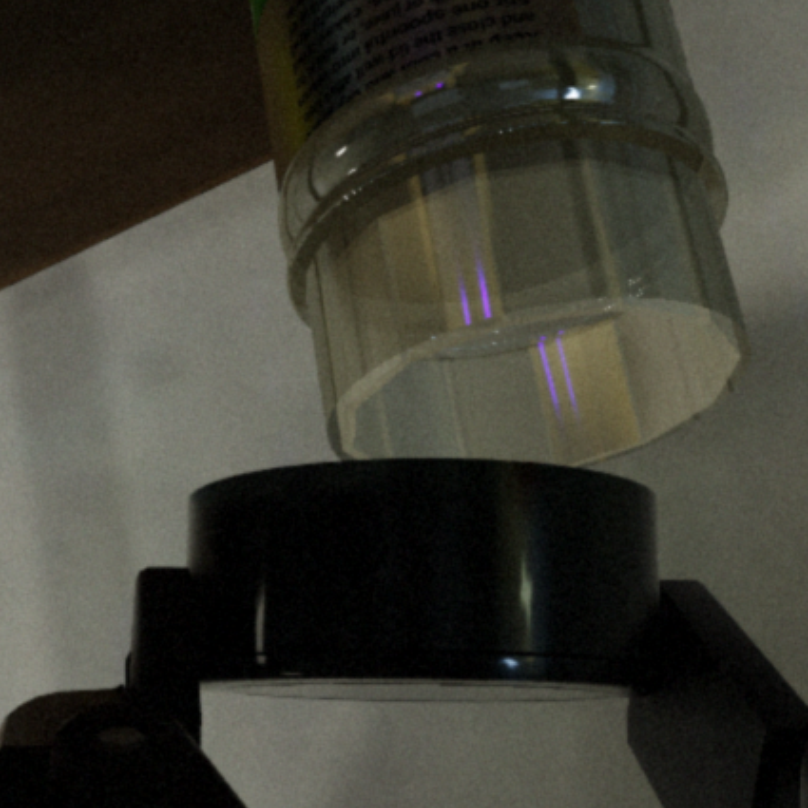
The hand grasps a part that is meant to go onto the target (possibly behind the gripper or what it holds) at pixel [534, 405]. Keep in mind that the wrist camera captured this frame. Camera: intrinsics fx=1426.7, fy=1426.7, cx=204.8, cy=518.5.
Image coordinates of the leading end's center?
(416, 504)
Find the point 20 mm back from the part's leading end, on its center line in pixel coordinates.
(417, 674)
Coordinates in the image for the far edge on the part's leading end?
(438, 538)
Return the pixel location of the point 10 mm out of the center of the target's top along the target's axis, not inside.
(550, 481)
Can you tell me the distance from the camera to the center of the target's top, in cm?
17.8 cm
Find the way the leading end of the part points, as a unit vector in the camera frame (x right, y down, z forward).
[0.02, -0.99, 0.16]
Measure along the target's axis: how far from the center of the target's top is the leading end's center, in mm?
11.3 mm
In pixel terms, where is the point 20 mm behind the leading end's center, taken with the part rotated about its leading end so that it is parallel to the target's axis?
(444, 667)
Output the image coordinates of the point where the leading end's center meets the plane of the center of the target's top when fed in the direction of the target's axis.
(401, 418)
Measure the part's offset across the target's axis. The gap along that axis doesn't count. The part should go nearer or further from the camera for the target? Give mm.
Further, 4.2 mm.
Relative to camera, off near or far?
Near
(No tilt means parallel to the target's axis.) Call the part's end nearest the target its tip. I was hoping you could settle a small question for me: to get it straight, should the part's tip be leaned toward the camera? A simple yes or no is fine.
No
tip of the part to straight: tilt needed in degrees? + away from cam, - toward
+10°
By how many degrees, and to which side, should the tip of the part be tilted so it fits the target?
10° to the left
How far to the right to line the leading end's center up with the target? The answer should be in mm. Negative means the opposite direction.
+15.8
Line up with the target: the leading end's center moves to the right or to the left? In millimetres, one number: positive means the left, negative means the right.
-15.8
